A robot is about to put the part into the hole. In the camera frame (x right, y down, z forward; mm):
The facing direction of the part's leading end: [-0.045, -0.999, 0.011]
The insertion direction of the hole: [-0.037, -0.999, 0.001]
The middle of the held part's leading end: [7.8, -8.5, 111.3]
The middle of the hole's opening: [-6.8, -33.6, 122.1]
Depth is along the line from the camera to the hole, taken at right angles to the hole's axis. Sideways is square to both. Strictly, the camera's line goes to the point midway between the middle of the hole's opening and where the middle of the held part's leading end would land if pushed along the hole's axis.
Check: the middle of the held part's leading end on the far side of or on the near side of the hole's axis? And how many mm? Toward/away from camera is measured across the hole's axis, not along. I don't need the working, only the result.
Near side, 11 mm

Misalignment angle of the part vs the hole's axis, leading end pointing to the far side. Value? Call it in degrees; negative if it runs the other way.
+1

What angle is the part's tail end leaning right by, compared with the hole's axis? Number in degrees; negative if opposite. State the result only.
0

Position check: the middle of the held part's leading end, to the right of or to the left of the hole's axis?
Right
